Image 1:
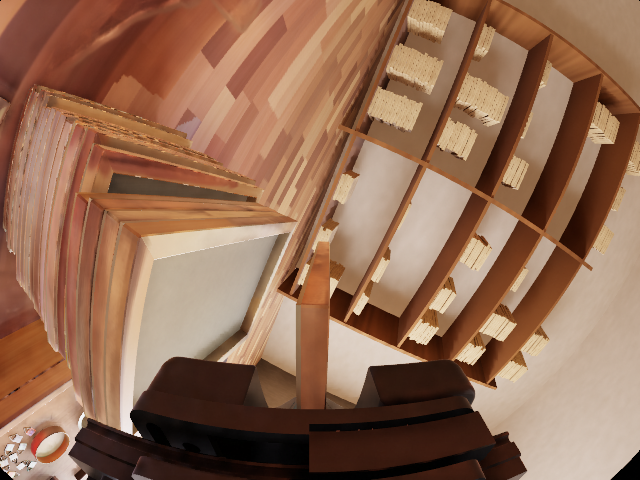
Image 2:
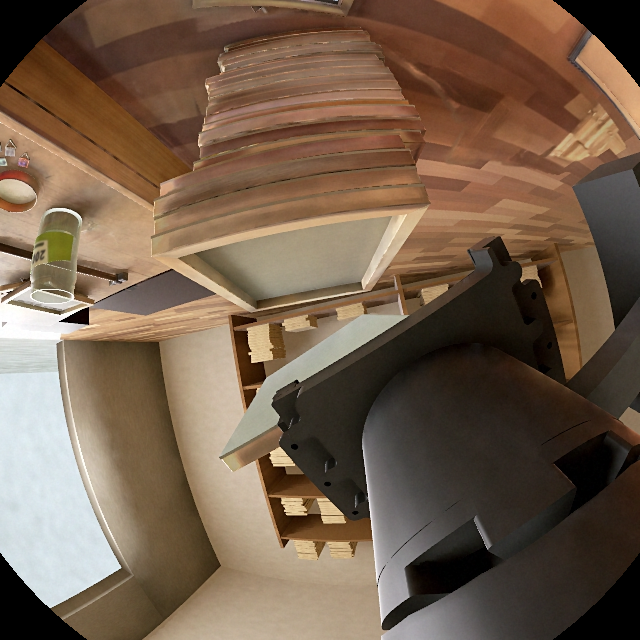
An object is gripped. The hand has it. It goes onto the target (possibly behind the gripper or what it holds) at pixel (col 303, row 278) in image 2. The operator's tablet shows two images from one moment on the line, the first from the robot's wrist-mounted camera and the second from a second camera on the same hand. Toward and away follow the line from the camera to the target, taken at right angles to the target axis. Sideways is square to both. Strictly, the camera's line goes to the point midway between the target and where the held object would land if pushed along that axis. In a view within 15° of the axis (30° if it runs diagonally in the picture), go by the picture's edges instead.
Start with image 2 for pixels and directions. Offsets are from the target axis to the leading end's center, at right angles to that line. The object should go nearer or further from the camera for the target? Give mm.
Nearer, 27 mm.
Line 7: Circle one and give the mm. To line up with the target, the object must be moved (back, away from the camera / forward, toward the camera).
Forward, toward the camera, 27 mm
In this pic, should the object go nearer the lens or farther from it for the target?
Nearer
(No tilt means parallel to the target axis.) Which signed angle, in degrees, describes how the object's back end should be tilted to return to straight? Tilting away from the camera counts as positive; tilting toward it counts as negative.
-9°
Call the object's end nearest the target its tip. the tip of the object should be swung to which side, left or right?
right
